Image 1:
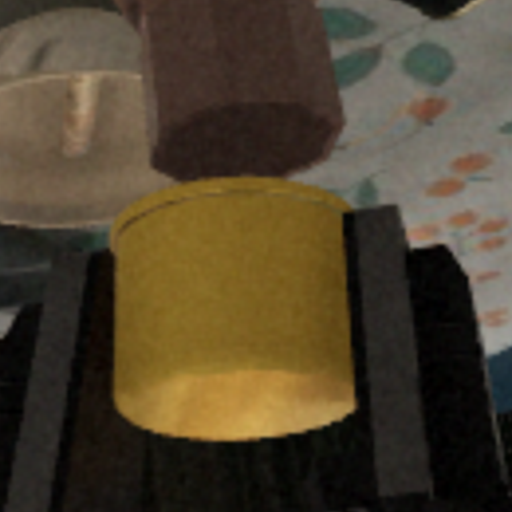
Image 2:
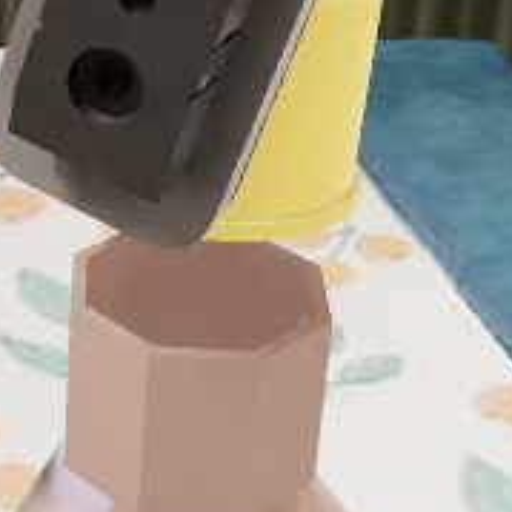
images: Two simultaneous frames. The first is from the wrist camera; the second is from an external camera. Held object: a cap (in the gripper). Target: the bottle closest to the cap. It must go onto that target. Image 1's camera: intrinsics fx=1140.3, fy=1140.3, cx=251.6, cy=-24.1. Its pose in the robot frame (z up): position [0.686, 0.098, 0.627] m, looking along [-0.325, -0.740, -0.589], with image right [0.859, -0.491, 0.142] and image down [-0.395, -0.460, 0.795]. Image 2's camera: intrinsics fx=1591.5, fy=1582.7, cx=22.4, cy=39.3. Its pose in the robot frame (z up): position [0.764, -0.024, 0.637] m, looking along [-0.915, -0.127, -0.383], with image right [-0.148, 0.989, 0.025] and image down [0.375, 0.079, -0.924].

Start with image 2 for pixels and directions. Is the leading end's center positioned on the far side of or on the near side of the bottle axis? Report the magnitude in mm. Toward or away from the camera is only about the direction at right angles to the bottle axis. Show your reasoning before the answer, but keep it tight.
Image 2: leading end at x=192, y=169, bottle at x=198, y=285
Image 1: leading end at x=235, y=232, bottle at x=247, y=146
Let g be the gap along the axis, d the offset away from image 2's camera, and s the offset to the right in image 2
s ≈ -1.4 mm
In image 2 it looks 11.3 mm out along the axis: 0.86 g + 0.51 d = 11.3
In image 1 it looks -3.4 mm across the axis (right is positive): -0.9 d - 0.44 s = -3.4
Solving: g = 10.5 mm, d = 4.5 mm
=> far side, 4.5 mm
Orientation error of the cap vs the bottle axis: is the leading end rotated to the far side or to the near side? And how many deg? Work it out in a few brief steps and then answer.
If it were straight, the cap would be seen about 63° from end-on
It's seen about 68° from end-on
Its back end leans 68 - 63 = 5° to the far side, so its leading end points to the near side
=> near side, 5°
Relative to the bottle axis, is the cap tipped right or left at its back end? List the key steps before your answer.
Leading end at x=192, y=169
10 mm back along its center line: x=204, y=74
If it were straight, that would be at x=198, y=77
The difference has a component of 5.5 px right
At about 10.47 px/mm, that's 5.5 / 10.47 = 0.5 mm
Its back end leans asin(0.5 / 10) = 3° that way, so its leading end points left
=> right
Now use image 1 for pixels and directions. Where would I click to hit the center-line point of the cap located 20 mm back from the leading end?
x=241, y=388
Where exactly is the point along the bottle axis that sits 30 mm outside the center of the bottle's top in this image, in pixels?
x=283, y=370
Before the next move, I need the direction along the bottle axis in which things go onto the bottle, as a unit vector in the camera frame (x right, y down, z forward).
[-0.14, -0.80, 0.59]
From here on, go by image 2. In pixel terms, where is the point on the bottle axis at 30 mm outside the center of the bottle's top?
x=220, y=2
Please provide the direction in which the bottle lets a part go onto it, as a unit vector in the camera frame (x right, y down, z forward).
[-0.02, 0.92, 0.38]
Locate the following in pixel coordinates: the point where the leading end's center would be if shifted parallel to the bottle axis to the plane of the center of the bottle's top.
x=185, y=261
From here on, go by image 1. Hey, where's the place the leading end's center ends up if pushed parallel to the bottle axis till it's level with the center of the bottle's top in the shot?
x=224, y=161
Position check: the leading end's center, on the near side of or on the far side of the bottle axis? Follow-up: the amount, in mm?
far side, 3.3 mm
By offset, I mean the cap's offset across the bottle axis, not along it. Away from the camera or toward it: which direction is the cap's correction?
Toward the camera.
